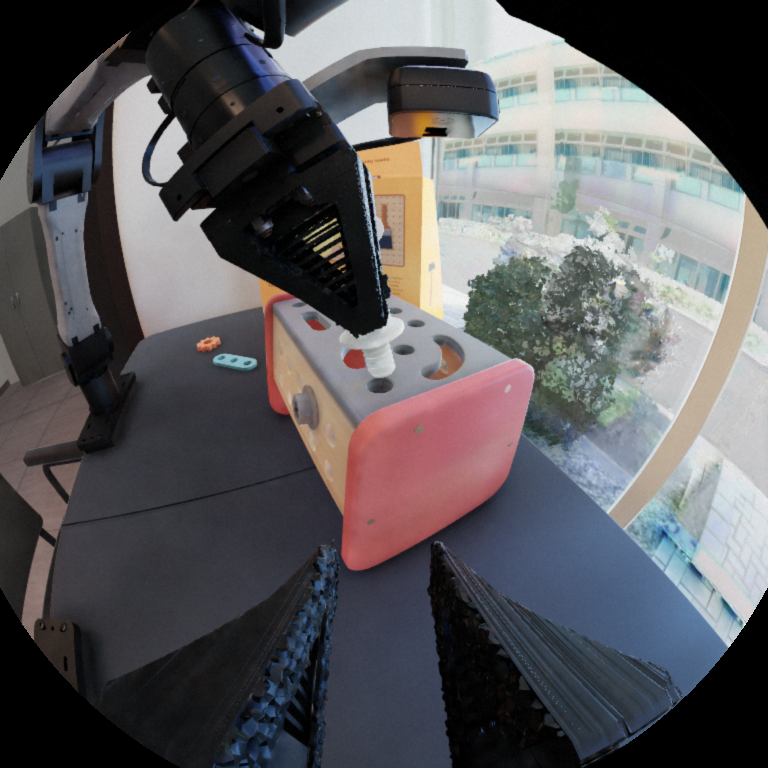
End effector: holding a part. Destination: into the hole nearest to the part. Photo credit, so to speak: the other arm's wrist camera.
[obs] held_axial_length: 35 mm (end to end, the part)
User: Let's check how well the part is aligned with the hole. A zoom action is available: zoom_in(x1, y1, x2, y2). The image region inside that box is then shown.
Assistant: zoom_in(320, 320, 420, 420)
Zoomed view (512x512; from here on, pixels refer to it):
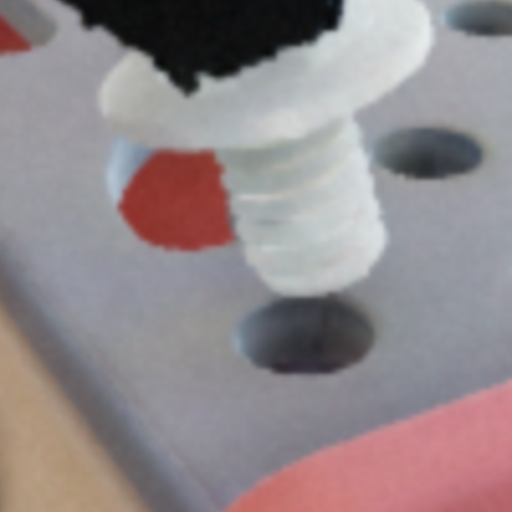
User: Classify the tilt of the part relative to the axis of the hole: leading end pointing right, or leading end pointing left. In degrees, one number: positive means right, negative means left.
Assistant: +14
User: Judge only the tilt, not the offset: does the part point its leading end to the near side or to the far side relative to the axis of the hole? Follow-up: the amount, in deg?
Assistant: 2 deg to the near side
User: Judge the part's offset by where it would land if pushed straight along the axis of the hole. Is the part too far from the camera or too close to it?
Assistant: Too close to the camera, by 2.8 mm.
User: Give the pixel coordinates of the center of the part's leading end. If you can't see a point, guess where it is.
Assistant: (324, 267)
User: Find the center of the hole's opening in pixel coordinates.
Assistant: (305, 333)
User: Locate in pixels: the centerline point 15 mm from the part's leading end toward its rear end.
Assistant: (290, 143)
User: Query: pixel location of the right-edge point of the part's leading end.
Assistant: (386, 254)
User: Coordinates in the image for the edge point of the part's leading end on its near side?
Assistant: (323, 300)
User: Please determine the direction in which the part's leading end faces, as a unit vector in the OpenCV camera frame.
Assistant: [0.23, 0.83, 0.51]
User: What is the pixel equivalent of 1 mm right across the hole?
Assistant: 8.9
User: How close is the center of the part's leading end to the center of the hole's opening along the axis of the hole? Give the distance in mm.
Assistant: 10.4 mm
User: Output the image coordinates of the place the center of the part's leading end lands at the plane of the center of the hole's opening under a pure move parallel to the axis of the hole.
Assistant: (323, 347)
